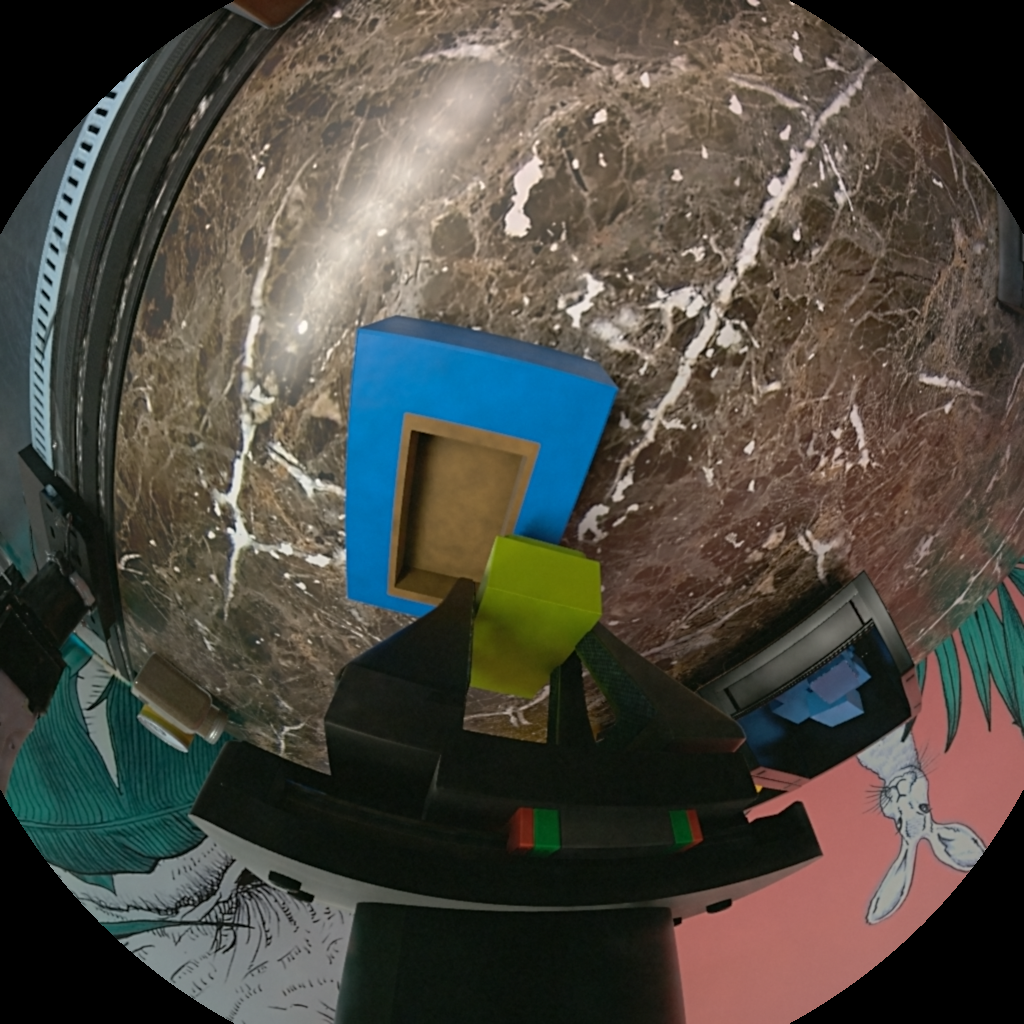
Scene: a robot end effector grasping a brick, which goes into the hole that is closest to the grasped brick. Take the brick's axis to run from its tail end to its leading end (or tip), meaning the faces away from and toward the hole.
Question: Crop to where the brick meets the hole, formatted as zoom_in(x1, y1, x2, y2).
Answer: zoom_in(350, 390, 740, 780)
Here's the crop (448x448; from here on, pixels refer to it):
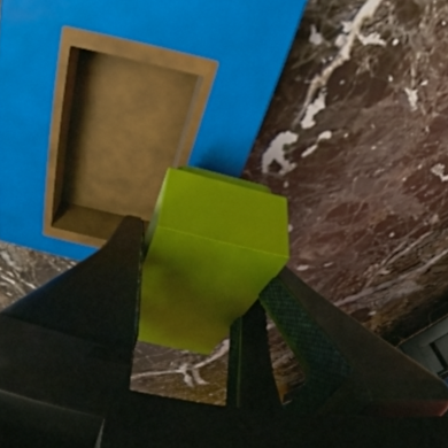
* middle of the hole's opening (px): [115, 162]
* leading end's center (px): [197, 237]
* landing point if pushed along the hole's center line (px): [197, 214]
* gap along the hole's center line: 10 mm
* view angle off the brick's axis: 53 degrees

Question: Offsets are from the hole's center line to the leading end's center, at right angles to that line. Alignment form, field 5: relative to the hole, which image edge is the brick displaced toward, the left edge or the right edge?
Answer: Right edge

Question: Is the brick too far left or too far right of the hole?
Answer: right

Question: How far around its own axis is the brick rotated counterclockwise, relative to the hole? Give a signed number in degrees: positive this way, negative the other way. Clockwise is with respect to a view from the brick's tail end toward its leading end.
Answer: -1

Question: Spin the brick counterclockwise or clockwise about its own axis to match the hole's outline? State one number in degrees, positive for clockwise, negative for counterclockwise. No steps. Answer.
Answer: -1

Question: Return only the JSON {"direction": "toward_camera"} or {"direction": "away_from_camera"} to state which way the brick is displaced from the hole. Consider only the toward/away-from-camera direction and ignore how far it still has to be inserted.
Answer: {"direction": "away_from_camera"}

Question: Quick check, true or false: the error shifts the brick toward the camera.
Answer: False
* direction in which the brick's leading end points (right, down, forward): [0.11, -0.65, 0.75]
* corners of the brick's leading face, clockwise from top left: [178, 161], [274, 187], [210, 291], [138, 274]

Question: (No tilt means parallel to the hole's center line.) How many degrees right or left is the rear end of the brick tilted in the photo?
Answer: 3° left.

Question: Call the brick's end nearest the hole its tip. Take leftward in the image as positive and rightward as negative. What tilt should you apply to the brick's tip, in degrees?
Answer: 3°

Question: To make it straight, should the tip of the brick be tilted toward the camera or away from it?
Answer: The tip should be tilted 8° away from the camera.

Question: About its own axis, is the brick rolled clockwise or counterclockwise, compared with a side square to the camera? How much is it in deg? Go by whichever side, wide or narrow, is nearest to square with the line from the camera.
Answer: clockwise, 12 degrees
